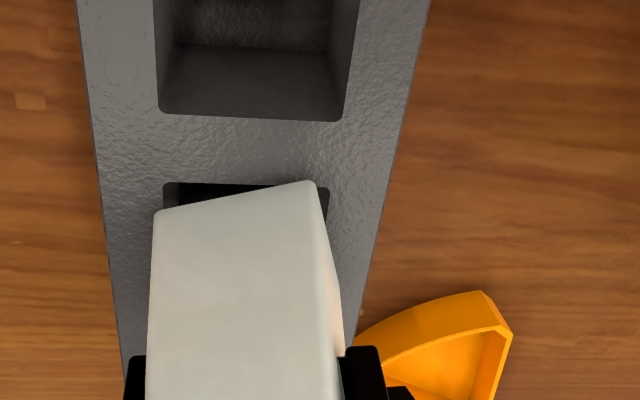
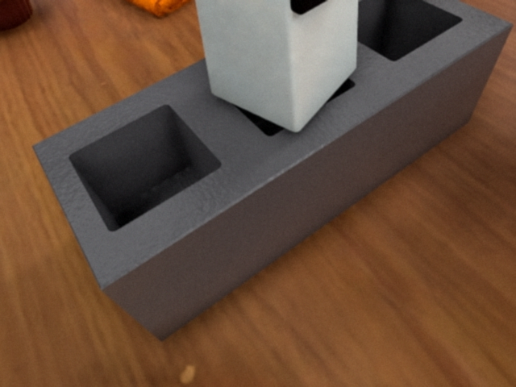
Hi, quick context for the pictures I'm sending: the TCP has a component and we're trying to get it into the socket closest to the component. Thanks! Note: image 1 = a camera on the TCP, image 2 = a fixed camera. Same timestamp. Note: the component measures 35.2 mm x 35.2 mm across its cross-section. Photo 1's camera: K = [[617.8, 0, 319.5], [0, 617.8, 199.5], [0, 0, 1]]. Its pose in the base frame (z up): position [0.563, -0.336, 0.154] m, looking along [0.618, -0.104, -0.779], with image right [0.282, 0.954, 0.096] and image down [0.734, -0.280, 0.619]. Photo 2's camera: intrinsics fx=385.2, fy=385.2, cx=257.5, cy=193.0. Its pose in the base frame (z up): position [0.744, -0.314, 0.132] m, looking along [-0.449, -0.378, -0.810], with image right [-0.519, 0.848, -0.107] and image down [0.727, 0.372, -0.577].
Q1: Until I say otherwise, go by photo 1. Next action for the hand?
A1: Roll the component 17° clockwise, as seen from its back end. Move the component 1.8 mm to the left. Then push it straight in.
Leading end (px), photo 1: [252, 250]
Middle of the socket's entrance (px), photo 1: [245, 246]
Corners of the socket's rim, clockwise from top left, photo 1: [161, 181], [331, 187], [313, 300], [168, 299]
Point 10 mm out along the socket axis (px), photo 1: [245, 277]
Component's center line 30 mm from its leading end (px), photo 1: [255, 358]
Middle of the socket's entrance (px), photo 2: [280, 82]
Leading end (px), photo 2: [283, 81]
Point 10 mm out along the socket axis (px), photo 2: [278, 57]
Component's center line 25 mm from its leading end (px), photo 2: [278, 9]
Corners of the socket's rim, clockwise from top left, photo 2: [208, 81], [289, 38], [357, 84], [269, 138]
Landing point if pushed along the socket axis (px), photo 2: [283, 85]
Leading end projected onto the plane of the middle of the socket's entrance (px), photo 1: [252, 246]
